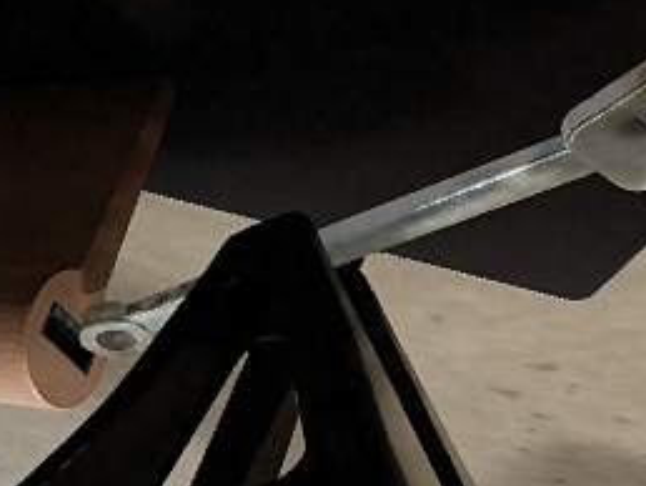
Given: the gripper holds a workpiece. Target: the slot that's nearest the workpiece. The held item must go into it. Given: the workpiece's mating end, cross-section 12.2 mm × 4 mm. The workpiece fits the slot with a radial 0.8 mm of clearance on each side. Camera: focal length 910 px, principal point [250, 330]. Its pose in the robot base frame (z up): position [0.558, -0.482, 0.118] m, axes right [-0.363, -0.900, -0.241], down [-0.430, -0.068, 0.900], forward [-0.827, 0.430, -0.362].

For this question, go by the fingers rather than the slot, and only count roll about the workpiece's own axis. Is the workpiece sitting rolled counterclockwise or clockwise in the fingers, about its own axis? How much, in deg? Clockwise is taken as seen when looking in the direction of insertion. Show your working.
Across its leading end, its midline runs from [88, 350] to [90, 330]
Square in the fingers, that would run from [87, 349] to [92, 332]
So it's rolled about 14° counterclockwise
Answer: 14° counterclockwise
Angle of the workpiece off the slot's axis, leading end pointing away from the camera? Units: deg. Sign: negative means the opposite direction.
6
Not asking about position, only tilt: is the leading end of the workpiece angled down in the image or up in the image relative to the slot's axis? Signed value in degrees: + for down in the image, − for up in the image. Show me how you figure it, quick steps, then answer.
Leading end at [89, 340]
50 mm back along its center line: [341, 245]
If it were straight, that would be at [363, 364]
The difference has a component of 116.0 px up in the image
At about 6.69 px/mm, that's 116.0 / 6.69 = 17.3 mm
Its back end leans asin(17.3 / 50) = 20° that way, so its leading end points down in the image
Answer: 20
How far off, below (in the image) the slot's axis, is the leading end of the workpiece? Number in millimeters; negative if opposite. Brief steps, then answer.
Leading end at [89, 340], slot at [71, 339]
Gap along the axis ≈ 4.0 mm
Pushed straight in, it lands at [71, 339]
Its miss has a component of 0.2 px up in the image
Scale that way ≈ 5.68 px/mm
Offset = 0.2 / 5.68 = 0.0 mm
Answer: 0.0
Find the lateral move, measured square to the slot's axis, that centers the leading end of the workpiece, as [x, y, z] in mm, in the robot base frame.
[0.0, 0.0, 0.0]
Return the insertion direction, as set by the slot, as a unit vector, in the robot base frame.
[0.00, 1.00, 0.00]
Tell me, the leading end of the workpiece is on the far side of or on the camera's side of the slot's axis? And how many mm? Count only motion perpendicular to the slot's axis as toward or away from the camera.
0.0 mm
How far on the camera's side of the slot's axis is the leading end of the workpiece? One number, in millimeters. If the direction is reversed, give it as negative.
0.0
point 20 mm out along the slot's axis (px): [169, 347]
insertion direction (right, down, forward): [-0.90, -0.07, 0.43]
